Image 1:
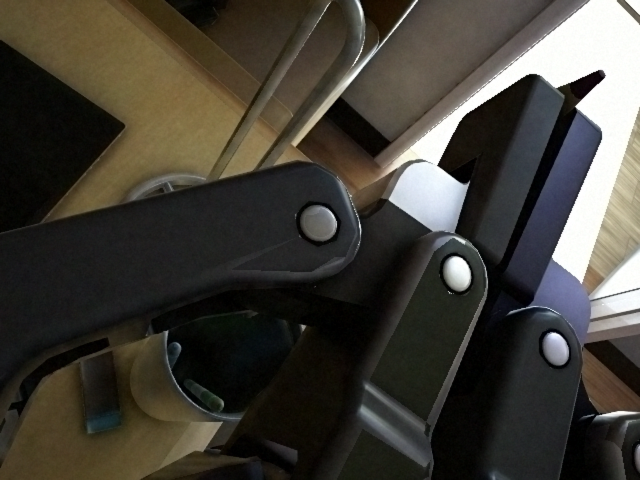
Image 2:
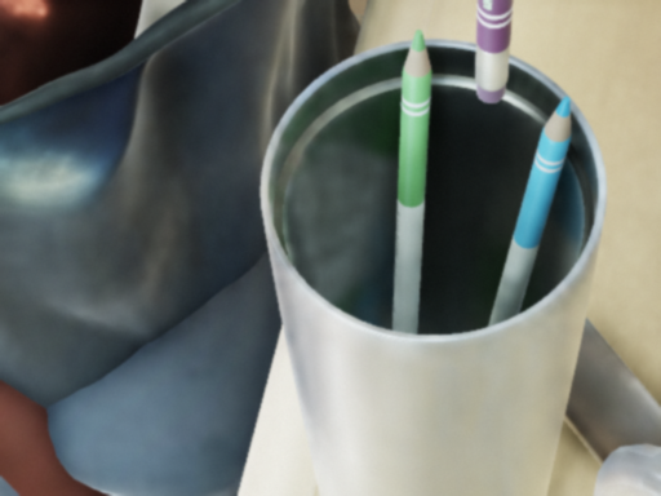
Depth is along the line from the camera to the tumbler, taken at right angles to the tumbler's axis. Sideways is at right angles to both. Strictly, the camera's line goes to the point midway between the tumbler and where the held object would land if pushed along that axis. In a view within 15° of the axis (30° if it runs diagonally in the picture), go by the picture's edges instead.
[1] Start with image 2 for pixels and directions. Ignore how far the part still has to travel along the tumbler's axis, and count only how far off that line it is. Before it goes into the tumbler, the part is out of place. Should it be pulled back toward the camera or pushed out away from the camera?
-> Pushed out

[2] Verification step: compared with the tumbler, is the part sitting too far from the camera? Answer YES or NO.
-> NO

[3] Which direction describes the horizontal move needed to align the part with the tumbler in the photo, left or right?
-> Left
